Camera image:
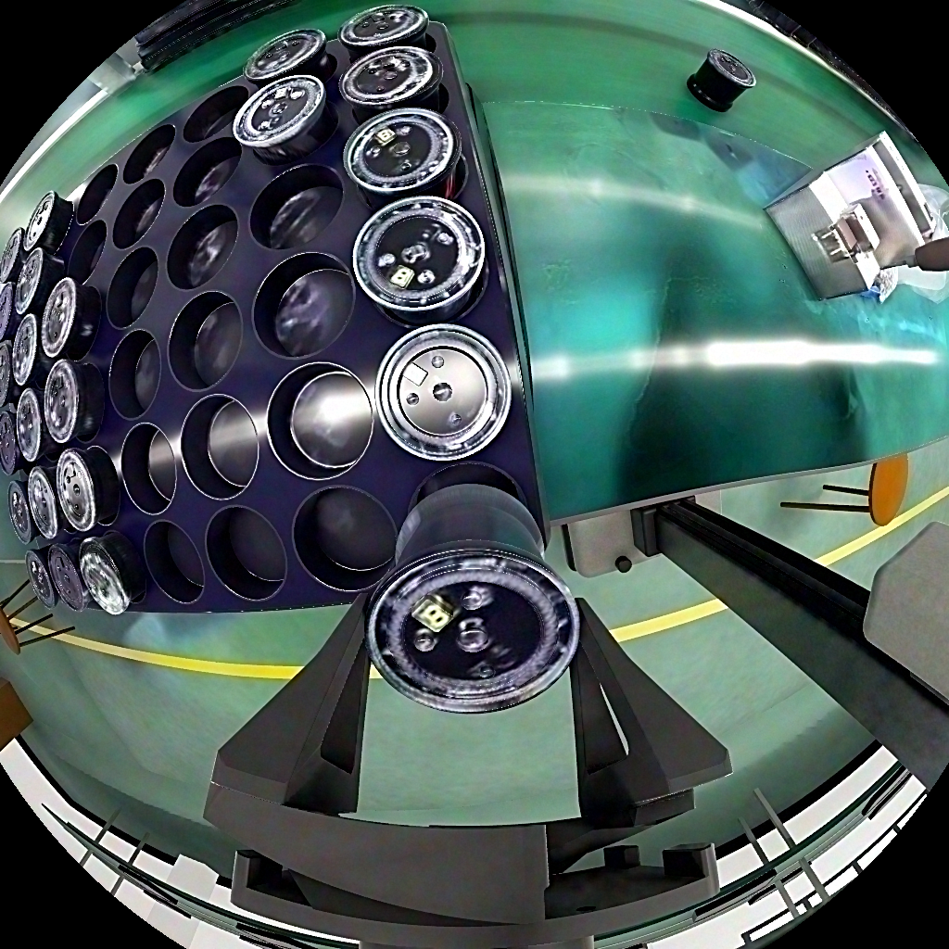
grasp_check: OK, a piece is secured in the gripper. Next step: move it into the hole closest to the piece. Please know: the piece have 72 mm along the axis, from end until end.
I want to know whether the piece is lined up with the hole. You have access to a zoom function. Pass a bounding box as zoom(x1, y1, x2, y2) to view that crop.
zoom(340, 400, 660, 720)
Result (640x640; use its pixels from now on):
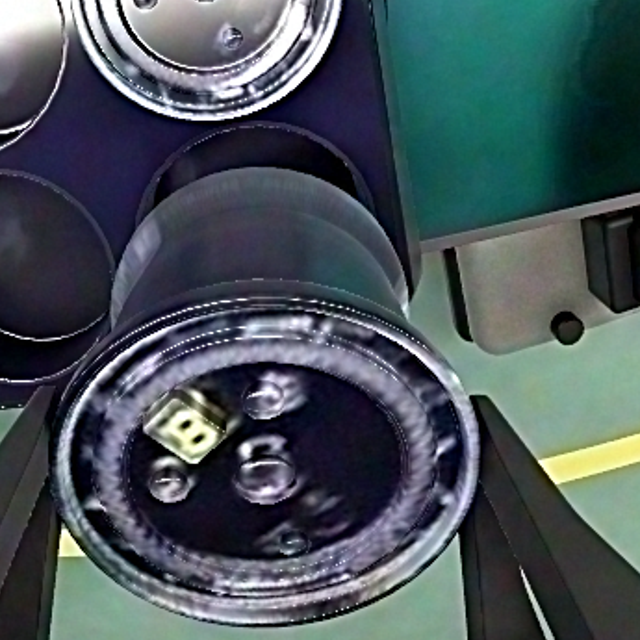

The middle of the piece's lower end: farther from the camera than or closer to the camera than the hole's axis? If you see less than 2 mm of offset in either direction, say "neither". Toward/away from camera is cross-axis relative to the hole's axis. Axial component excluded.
neither

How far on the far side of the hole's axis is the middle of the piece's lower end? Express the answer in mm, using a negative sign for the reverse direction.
0

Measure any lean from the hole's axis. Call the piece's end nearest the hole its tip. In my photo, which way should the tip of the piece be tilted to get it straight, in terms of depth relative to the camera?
Away from the camera

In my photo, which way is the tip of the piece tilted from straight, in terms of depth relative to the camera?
Toward the camera
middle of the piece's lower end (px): (259, 303)
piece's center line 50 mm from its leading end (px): (263, 416)
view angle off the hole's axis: 17 deg
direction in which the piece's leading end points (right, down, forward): [-0.03, -0.24, 0.97]
